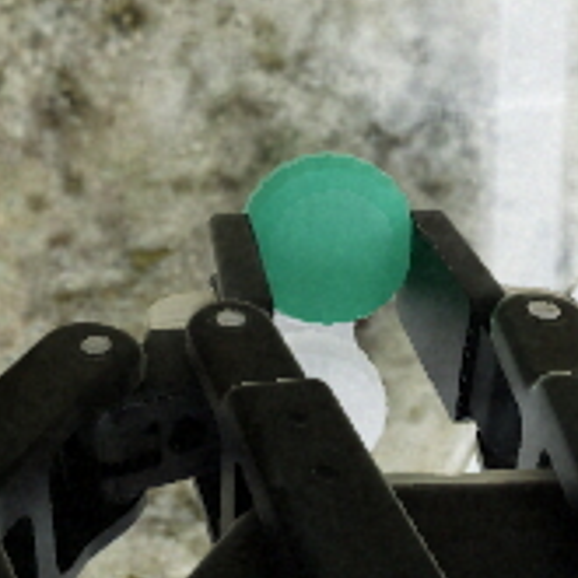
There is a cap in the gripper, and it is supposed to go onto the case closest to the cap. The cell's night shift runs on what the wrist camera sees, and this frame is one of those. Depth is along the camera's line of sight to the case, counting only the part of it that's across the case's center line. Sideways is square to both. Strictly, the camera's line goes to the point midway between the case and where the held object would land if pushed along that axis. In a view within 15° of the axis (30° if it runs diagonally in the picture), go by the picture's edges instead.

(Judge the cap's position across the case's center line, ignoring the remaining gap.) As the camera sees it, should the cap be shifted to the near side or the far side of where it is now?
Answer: the far side
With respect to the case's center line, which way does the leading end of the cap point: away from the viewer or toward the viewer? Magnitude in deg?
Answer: away, 0.7°
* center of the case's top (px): (318, 263)
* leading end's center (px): (323, 235)
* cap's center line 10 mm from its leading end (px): (331, 249)
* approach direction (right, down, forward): [0.06, -0.28, 0.96]
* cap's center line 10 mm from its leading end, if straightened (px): (330, 250)
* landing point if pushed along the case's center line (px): (319, 225)
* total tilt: 1.1°
